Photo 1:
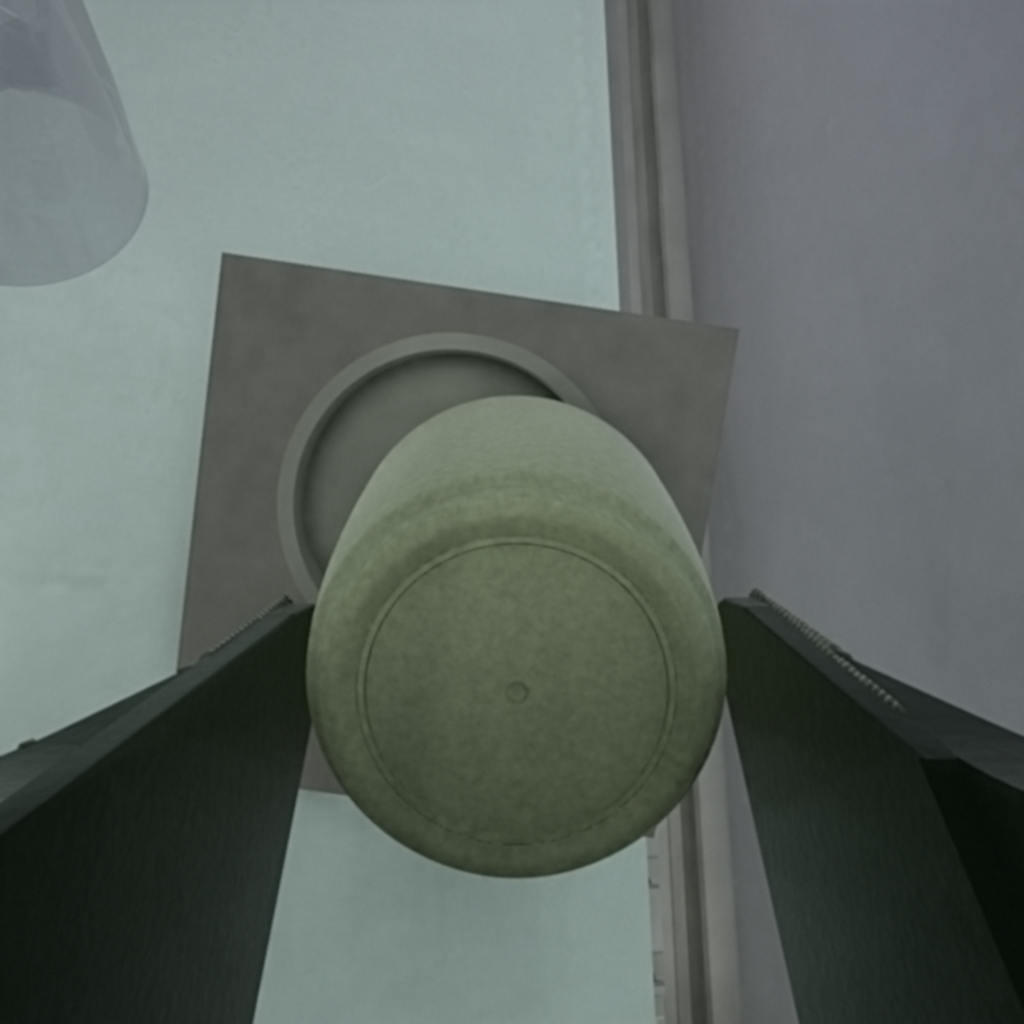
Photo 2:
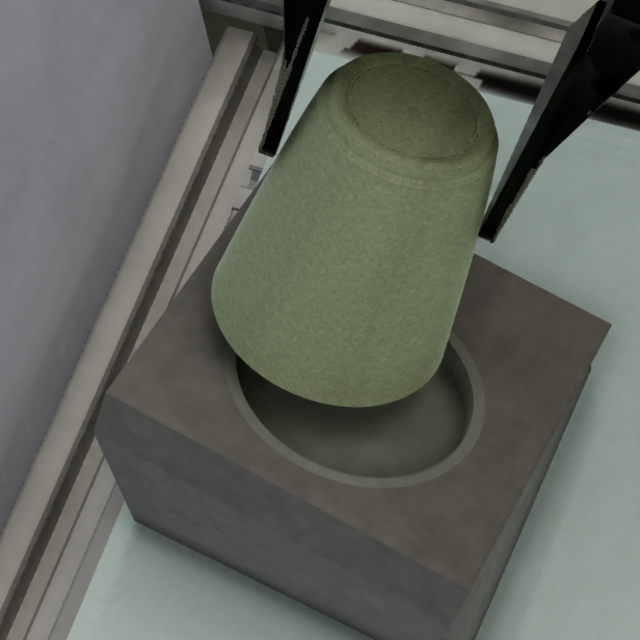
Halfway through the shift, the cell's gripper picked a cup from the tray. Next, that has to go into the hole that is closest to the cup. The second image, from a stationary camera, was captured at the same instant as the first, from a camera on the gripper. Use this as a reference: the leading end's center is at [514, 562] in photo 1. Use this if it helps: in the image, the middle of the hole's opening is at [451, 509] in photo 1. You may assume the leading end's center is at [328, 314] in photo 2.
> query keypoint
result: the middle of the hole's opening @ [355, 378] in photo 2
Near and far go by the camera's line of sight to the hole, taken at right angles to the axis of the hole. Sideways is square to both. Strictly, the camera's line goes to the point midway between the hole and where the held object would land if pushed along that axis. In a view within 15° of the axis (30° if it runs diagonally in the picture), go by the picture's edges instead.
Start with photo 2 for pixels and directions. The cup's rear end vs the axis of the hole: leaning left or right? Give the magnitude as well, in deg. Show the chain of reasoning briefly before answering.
Leading end at [328, 314]
50 mm back along its center line: [370, 212]
If it were straight, that would be at [369, 214]
The difference has a component of 0.5 px right
At about 3.11 px/mm, that's 0.5 / 3.11 = 0.2 mm
Its rear end leans asin(0.2 / 50) = 0° that way
Answer: 0 degrees

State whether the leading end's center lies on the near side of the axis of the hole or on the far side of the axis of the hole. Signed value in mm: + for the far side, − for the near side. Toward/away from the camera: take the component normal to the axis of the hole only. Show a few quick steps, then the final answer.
Leading end at [328, 314], hole at [355, 378]
Gap along the axis ≈ 11.9 mm
Pushed straight in, it lands at [319, 336]
Its miss has a component of 25.4 px to the far side
Scale that way ≈ 2.16 px/mm
Offset = 25.4 / 2.16 = 11.8 mm
Answer: 11.8

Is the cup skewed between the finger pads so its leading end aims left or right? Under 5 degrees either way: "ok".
ok

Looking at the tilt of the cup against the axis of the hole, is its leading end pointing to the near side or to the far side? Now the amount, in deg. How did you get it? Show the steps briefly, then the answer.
If it were straight, the cup would be seen about 44° from end-on
It's seen about 45° from end-on
Its rear end leans 45 - 44 = 1° to the far side, so its leading end points to the near side
Answer: near side, 1 degree
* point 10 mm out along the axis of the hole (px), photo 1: [448, 513]
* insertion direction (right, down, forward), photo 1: [0.00, -0.09, 1.00]
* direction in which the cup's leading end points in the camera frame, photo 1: [0.00, -0.12, 0.99]
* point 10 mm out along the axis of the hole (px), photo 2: [363, 360]
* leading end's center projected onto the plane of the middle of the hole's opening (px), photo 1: [514, 555]
